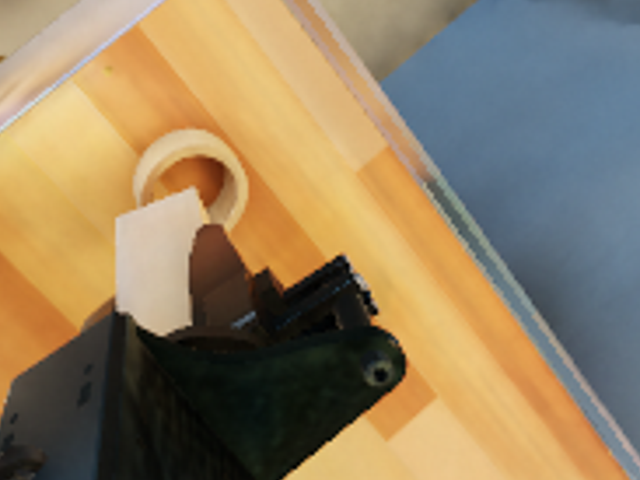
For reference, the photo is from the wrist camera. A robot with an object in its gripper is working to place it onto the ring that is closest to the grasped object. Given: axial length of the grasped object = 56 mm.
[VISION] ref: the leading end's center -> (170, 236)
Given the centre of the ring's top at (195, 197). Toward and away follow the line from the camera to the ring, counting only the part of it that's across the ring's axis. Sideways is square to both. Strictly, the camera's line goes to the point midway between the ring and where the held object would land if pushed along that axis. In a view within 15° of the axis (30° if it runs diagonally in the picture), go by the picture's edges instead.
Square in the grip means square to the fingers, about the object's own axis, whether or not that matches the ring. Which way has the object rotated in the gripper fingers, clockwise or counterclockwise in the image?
Clockwise
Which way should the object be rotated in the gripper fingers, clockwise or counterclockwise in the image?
Counterclockwise
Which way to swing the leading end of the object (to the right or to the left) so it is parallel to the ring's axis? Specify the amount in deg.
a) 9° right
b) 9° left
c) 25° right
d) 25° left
b
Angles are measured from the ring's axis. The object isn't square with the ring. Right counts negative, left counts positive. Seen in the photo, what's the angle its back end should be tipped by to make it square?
-9°
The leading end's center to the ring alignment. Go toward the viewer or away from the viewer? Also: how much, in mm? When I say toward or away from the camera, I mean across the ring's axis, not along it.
Toward, 0.4 mm
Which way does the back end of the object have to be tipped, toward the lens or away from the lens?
Toward the lens
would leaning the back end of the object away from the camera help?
no
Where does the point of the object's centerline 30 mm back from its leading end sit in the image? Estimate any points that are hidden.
(180, 302)
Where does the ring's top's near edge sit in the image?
(174, 150)
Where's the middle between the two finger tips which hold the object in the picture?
(171, 282)
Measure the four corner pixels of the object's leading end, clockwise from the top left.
(114, 217), (194, 185), (224, 255), (147, 285)
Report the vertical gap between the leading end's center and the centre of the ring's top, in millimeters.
14.4 mm
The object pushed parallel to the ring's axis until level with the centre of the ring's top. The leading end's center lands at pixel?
(162, 214)
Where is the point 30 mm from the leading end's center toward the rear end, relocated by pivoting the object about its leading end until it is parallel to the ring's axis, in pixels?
(191, 290)
